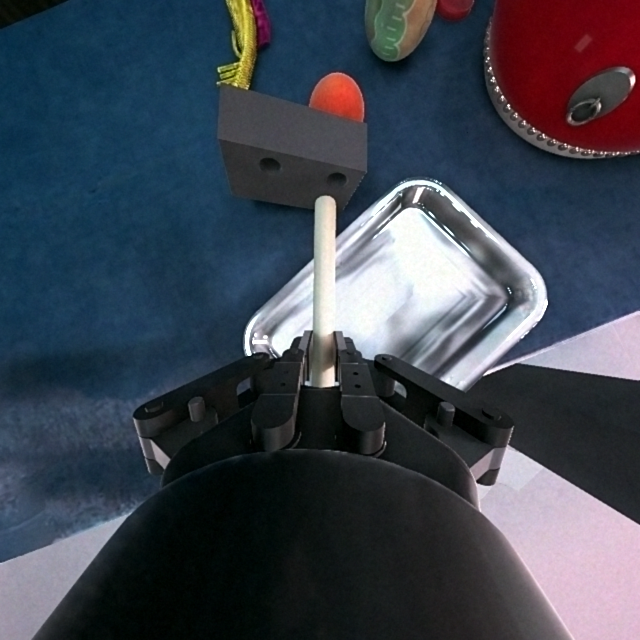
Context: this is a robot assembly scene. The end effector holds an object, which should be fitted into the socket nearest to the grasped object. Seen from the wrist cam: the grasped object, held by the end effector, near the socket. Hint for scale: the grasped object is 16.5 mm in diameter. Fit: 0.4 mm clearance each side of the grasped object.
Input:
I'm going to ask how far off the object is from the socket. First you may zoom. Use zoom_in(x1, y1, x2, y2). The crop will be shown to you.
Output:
zoom_in(270, 150, 420, 300)
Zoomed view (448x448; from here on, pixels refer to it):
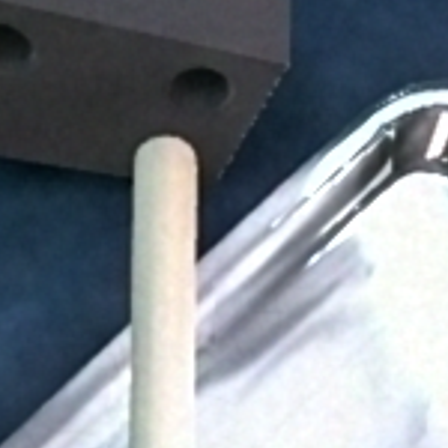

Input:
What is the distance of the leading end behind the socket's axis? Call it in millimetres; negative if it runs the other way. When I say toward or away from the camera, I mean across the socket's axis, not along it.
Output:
-7.8

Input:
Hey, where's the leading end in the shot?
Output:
(165, 150)

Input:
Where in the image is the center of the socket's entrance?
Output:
(198, 90)

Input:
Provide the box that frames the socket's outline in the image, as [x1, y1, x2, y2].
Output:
[168, 67, 229, 111]

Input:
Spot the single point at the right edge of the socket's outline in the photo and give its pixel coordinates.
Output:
(229, 90)

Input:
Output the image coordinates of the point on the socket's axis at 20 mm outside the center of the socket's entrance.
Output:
(197, 157)

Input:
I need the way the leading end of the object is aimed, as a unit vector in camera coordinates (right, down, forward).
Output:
[0.02, -0.99, 0.10]

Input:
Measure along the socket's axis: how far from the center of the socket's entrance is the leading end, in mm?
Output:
23.0 mm

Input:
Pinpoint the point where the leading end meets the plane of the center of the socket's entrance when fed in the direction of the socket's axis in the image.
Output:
(166, 70)
